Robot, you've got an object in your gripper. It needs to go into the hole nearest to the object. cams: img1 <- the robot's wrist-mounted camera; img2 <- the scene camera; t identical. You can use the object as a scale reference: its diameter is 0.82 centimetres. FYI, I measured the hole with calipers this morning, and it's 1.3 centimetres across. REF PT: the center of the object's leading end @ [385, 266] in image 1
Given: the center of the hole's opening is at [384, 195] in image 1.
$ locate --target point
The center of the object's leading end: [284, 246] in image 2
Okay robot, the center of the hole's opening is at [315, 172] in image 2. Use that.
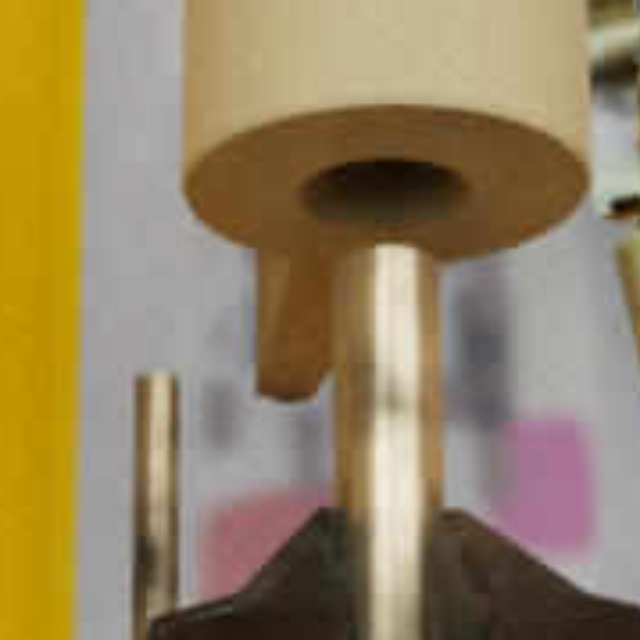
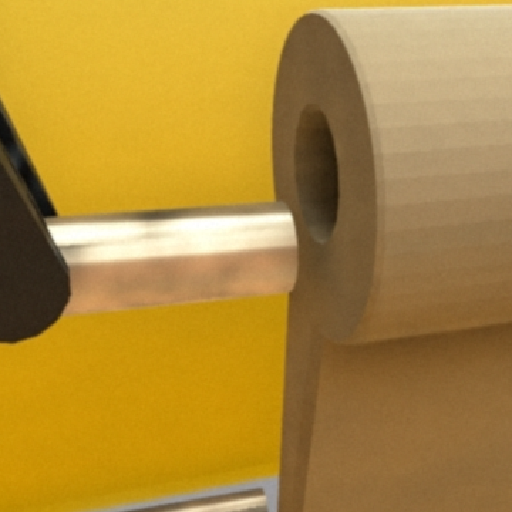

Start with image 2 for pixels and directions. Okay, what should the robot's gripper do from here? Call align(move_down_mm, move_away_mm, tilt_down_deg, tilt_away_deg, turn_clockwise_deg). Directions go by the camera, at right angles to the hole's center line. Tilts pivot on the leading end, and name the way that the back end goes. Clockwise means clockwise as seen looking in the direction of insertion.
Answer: align(-6.5, -2.4, 1, 1, 0)
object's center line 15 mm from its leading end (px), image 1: [388, 450]
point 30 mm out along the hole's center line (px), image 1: [386, 588]
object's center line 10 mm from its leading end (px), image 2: [179, 255]
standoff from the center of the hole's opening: 3 mm
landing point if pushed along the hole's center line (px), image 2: [313, 243]
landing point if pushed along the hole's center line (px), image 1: [385, 231]
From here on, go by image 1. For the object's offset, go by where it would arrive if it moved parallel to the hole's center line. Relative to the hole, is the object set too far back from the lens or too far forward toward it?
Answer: Too far back from the lens, 7 mm.
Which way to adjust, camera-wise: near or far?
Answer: Near.
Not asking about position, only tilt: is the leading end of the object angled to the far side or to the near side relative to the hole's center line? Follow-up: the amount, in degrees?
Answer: far side, 1 degree
